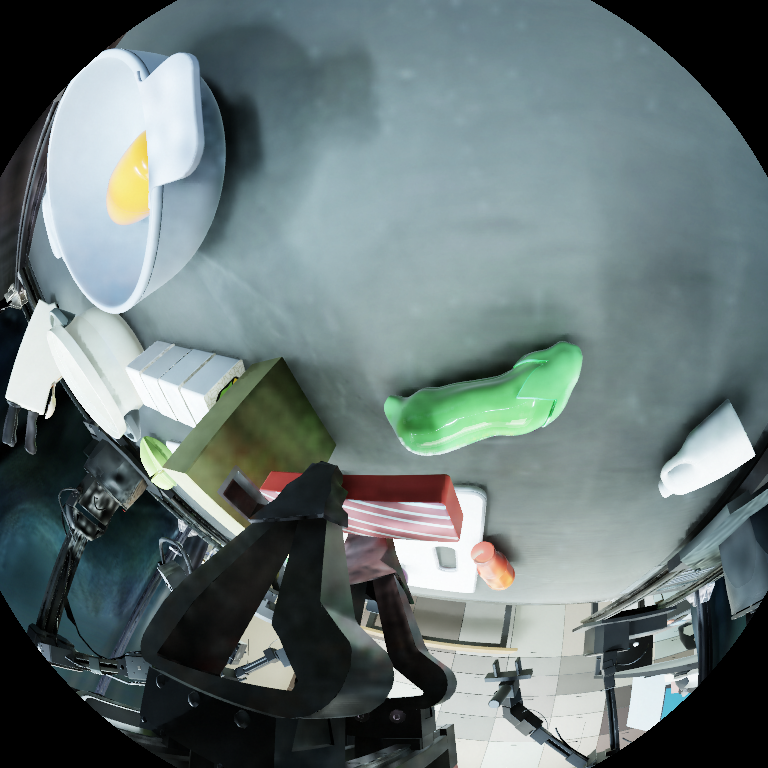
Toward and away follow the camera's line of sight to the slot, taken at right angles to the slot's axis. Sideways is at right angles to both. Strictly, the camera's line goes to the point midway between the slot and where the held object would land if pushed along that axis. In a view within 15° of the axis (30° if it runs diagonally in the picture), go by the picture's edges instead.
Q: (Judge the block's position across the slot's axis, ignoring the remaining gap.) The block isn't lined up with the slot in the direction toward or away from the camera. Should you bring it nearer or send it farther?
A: Nearer
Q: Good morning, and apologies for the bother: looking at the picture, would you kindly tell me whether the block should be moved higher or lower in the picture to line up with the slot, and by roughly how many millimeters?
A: Lower, by 4.2 mm
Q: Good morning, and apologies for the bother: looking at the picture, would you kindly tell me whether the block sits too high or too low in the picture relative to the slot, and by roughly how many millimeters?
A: Too high, by 4.2 mm
